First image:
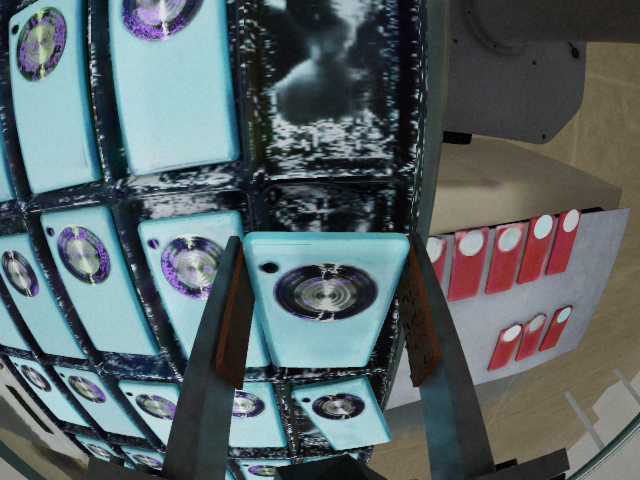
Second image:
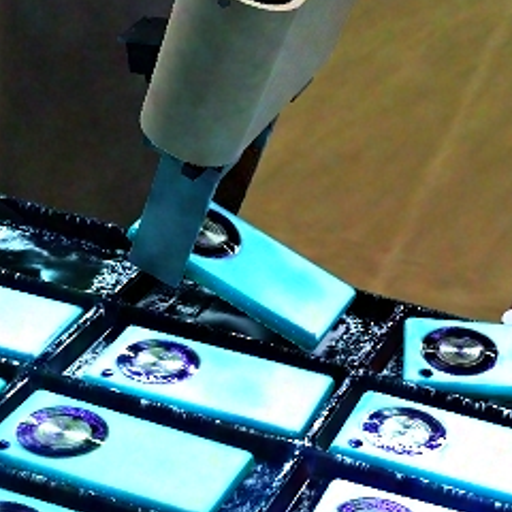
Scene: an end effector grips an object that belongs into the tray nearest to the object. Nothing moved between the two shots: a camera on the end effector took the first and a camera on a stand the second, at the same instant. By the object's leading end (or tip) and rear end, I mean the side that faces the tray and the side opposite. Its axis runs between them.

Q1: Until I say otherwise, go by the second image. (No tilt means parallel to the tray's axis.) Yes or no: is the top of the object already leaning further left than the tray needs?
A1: no
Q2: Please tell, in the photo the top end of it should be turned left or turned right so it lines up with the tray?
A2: left
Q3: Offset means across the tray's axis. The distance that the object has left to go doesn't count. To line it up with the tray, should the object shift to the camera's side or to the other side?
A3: the other side
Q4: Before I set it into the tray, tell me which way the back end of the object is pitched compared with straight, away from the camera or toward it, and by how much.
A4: Toward the camera by 11°
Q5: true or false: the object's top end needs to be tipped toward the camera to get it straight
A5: false
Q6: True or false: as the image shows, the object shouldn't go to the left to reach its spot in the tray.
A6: True
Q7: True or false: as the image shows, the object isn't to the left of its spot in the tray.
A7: False
